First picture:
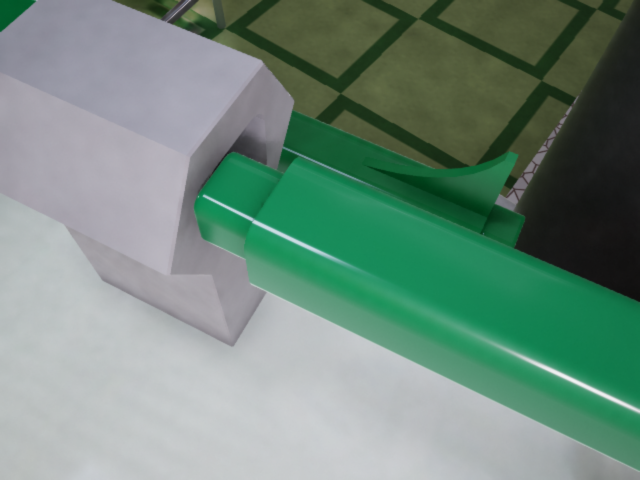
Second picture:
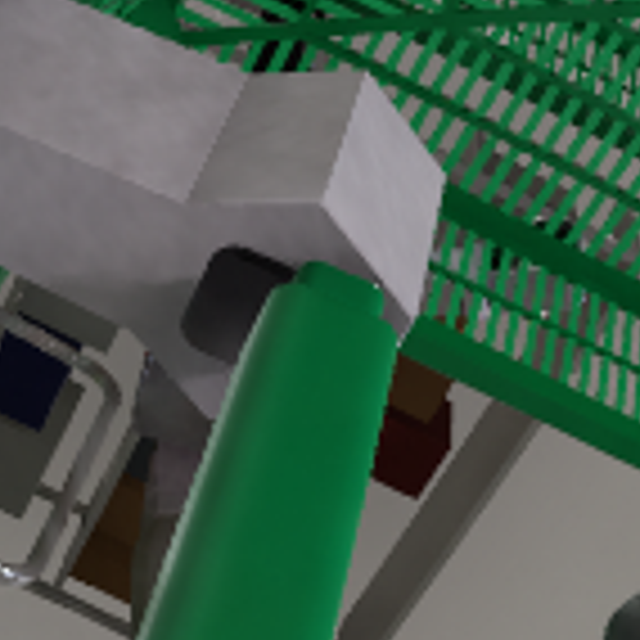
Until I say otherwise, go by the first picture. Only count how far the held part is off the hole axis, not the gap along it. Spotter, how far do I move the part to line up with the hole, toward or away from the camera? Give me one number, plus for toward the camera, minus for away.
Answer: -13.8 mm
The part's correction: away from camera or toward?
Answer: Away from the camera.
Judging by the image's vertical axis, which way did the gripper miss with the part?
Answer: Down
